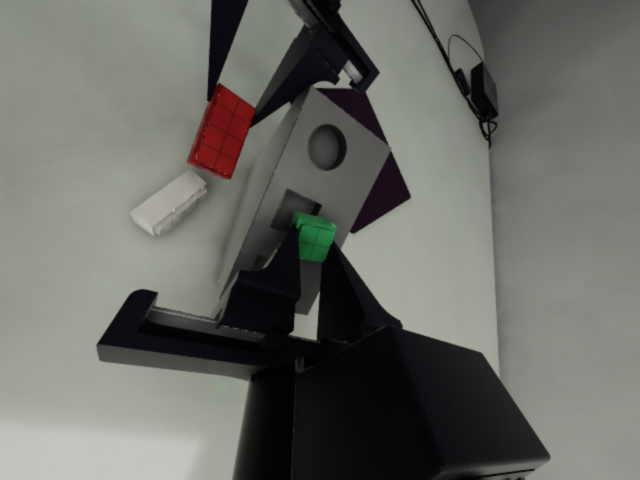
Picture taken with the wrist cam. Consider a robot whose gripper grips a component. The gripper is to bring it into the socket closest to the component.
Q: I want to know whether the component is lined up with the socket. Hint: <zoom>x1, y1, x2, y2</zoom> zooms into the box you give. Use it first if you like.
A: <zoom>220, 160, 380, 320</zoom>
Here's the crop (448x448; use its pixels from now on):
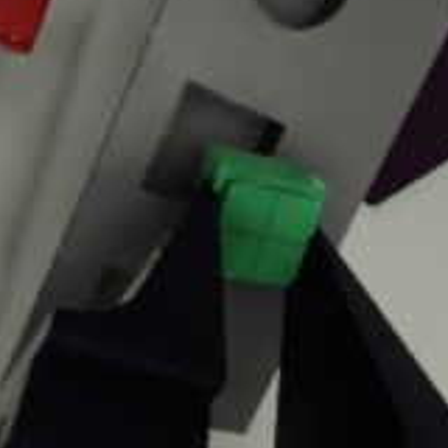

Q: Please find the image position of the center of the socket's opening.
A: (214, 156)

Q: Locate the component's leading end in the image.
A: (244, 203)

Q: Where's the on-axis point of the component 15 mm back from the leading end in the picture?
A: (255, 223)

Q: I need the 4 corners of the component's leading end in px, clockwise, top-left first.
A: (208, 142), (308, 166), (277, 258), (180, 241)

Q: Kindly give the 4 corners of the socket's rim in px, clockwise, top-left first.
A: (187, 78), (286, 126), (239, 225), (138, 187)

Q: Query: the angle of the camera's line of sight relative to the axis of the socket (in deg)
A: 21.2

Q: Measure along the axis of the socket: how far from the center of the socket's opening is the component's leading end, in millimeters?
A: 3.9 mm

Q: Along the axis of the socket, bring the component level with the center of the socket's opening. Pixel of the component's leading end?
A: (240, 200)

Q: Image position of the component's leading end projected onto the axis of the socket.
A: (218, 159)

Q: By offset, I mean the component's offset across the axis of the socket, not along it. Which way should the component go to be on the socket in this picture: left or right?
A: left

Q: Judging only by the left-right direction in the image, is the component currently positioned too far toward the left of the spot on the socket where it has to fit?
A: No

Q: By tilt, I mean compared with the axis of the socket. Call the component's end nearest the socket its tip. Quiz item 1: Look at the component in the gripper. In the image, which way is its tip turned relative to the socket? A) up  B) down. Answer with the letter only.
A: A

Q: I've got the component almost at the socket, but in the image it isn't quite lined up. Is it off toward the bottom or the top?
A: bottom

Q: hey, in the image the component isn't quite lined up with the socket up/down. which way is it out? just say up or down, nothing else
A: down

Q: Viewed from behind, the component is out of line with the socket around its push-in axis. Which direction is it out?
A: Counterclockwise

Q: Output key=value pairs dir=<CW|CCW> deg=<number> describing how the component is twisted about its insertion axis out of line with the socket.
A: dir=CCW deg=11.0

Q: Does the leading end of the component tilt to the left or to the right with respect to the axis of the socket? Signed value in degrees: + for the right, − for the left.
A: 7.6

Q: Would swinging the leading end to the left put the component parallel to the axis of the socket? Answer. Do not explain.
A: Yes

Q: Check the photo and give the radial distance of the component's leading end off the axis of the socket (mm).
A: 16.5
